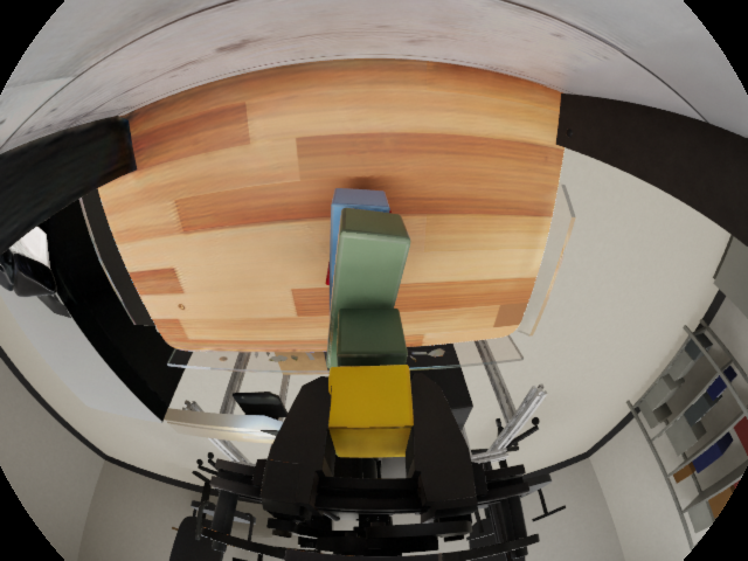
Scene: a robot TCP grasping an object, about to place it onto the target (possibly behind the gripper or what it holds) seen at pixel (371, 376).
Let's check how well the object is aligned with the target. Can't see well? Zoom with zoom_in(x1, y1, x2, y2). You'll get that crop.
zoom_in(290, 350, 440, 500)
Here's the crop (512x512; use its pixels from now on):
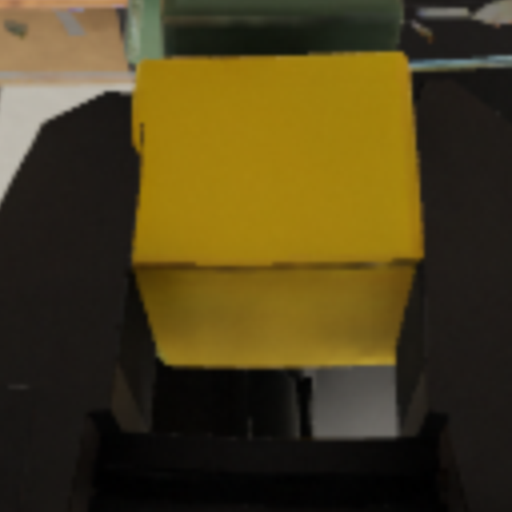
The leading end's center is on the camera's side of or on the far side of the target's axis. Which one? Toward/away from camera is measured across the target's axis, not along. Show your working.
Leading end at (281, 126), target at (279, 92)
Gap along the axis ≈ 6.5 mm
Pushed straight on, it lands at (278, 83)
Its miss has a component of 9.1 px towards the camera
Scale that way ≈ 4.67 px/mm
Offset = 9.1 / 4.67 = 1.9 mm
Final answer: camera's side
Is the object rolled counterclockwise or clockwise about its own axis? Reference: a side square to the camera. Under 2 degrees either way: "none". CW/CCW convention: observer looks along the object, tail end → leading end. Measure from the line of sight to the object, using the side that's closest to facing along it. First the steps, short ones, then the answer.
Across its leading end, its midline runs from (157, 127) to (406, 121)
Square to the camera, that would run from (156, 121) to (406, 126)
So it's rolled about 5° counterclockwise
Final answer: counterclockwise
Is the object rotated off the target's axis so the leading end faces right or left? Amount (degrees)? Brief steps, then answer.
Leading end at (281, 126)
20 mm back along its center line: (277, 273)
If it were straight, that would be at (290, 273)
The difference has a component of 12.7 px left
At about 9.36 px/mm, that's 12.7 / 9.36 = 1.4 mm
Its tail end leans asin(1.4 / 20) = 4° that way, so its leading end points right
Final answer: right, 4 degrees
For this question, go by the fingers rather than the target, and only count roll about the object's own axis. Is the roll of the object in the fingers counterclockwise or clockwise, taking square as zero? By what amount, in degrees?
counterclockwise, 4 degrees
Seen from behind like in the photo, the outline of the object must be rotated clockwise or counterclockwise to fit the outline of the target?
clockwise
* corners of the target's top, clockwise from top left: (158, 16), (407, 13), (378, 152), (169, 156)
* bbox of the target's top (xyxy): [158, 13, 407, 156]
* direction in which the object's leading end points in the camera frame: [0.01, -0.57, 0.82]
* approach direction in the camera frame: [-0.06, -0.57, 0.82]
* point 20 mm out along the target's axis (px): (287, 230)
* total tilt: 4 degrees
